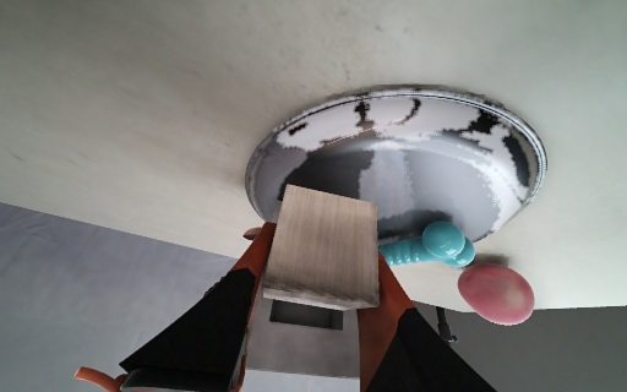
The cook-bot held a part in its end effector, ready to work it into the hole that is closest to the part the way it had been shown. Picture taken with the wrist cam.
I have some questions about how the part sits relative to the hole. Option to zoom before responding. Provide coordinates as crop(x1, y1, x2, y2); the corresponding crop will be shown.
crop(160, 180, 370, 390)
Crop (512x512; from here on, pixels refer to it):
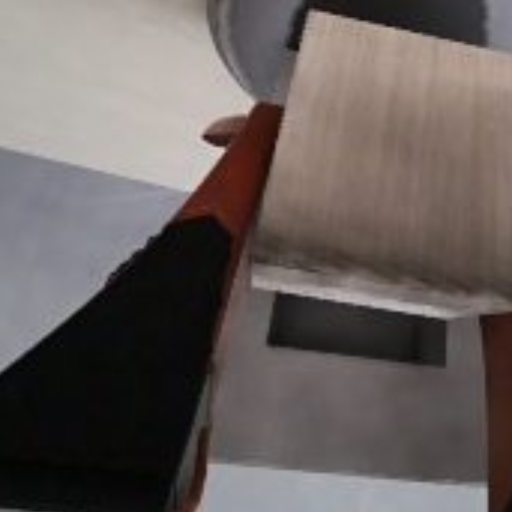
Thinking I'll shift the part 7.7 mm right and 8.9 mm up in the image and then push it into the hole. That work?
No. That move goes the wrong way. Swing the part's tail end 3 degrees right and 2 degrees up in the image, pivoting on its leading end. Shift the part 7.7 mm right and 8.9 mm down in the image. Then push it straight in.
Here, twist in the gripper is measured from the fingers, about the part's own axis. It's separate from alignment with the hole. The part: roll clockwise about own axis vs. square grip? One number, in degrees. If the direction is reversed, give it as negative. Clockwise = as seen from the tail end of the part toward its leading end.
+1
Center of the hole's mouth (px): [368, 257]
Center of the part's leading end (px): [364, 201]
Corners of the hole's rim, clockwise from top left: [299, 160], [449, 187], [446, 368], [265, 345]
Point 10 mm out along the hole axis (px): [376, 251]
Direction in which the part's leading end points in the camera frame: [-0.19, 0.49, 0.85]
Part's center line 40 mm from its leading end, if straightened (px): [409, 148]
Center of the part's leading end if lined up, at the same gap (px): [393, 237]
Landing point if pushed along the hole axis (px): [343, 225]
